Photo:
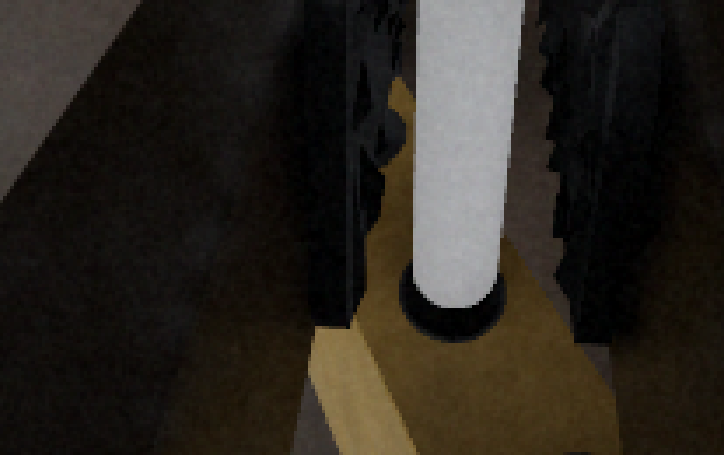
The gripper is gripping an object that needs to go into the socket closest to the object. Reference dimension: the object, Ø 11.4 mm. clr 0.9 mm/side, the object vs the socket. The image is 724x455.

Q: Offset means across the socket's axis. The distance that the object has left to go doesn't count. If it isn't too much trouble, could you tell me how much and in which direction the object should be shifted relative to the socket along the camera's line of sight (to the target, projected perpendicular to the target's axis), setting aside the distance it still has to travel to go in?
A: 1.6 mm toward the camera

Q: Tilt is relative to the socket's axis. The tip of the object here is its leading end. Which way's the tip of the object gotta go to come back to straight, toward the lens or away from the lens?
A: Toward
